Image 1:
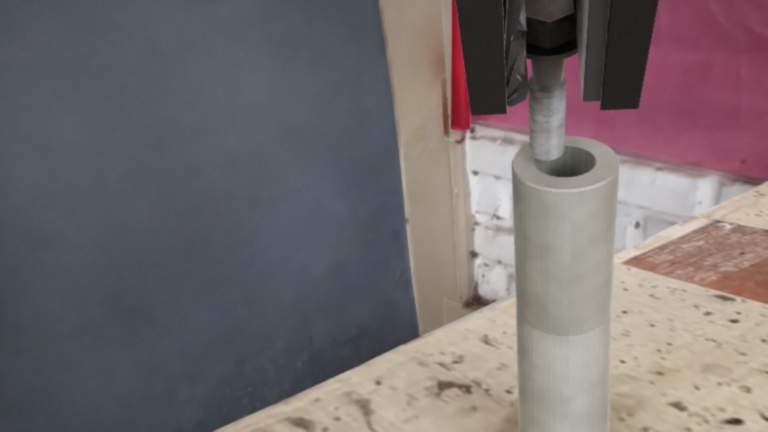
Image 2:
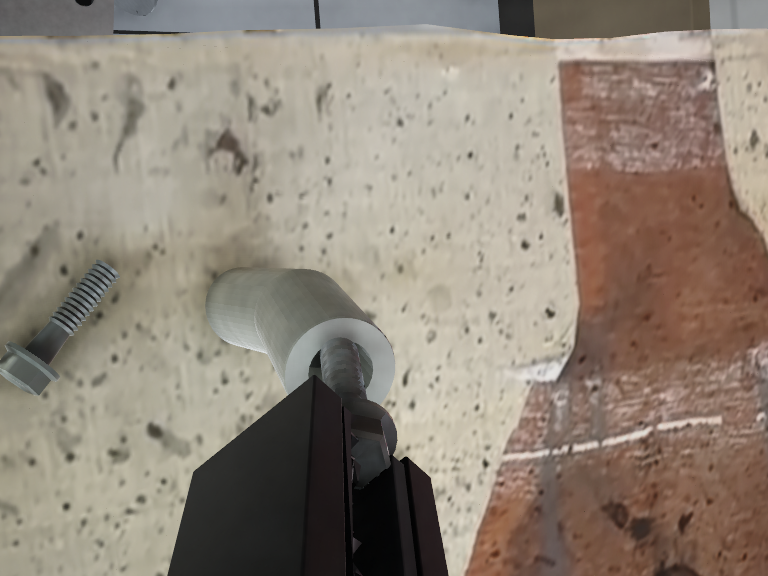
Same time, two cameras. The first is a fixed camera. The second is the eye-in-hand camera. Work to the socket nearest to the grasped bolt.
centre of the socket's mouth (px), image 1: [564, 161]
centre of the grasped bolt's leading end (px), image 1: [546, 148]
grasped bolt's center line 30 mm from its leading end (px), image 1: [548, 37]
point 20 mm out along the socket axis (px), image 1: [565, 79]
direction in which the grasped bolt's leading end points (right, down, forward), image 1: [0.14, 0.67, 0.73]
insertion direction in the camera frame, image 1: [0.12, 0.82, 0.56]
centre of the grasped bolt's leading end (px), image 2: [339, 354]
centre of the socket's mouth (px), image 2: [341, 372]
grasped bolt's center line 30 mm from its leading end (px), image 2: [351, 437]
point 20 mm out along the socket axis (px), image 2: [366, 408]
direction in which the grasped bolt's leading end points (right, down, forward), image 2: [-0.12, -0.40, 0.91]
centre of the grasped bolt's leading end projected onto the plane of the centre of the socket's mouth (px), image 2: [337, 351]
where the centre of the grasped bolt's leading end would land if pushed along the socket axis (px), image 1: [546, 155]

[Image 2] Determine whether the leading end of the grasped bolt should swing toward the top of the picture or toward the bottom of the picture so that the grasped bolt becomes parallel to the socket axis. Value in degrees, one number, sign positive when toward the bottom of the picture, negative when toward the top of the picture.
+9

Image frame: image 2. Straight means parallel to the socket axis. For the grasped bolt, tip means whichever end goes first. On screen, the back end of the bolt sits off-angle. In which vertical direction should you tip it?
Up

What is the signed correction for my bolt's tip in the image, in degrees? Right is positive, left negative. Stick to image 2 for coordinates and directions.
-9°

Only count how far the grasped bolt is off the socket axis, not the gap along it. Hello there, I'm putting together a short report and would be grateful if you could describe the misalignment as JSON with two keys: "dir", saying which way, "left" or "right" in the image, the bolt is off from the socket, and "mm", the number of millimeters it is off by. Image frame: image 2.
{"dir": "left", "mm": 0.8}

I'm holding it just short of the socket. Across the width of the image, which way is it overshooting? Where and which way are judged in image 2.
To the left.

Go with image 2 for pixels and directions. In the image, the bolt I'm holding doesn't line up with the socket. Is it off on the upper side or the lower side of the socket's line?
upper

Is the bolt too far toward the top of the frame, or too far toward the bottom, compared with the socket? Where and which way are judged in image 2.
Too far toward the top

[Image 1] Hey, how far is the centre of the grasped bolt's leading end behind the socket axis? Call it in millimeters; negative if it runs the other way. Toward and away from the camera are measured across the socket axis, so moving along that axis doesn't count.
+2.4

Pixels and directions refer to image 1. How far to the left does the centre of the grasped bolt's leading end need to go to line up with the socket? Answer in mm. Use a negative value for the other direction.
-3.9

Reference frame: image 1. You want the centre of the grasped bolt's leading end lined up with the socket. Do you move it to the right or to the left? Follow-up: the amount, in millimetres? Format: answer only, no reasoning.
right, 3.9 mm
